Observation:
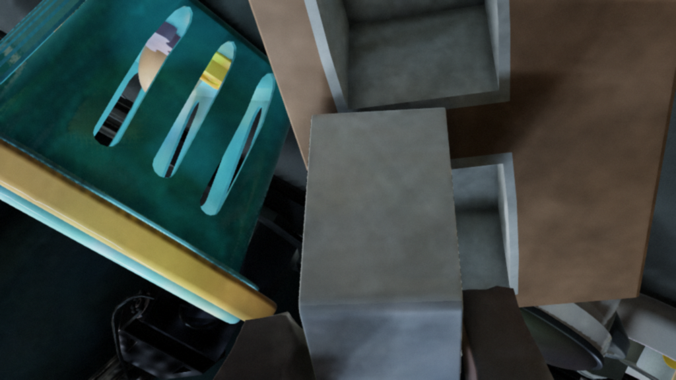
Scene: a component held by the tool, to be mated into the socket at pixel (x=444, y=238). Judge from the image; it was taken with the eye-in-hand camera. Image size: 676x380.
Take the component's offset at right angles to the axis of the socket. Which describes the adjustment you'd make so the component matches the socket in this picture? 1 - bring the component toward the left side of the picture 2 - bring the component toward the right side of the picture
2
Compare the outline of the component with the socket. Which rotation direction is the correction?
Counterclockwise
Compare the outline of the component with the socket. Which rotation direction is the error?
Clockwise
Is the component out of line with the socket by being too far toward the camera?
Yes
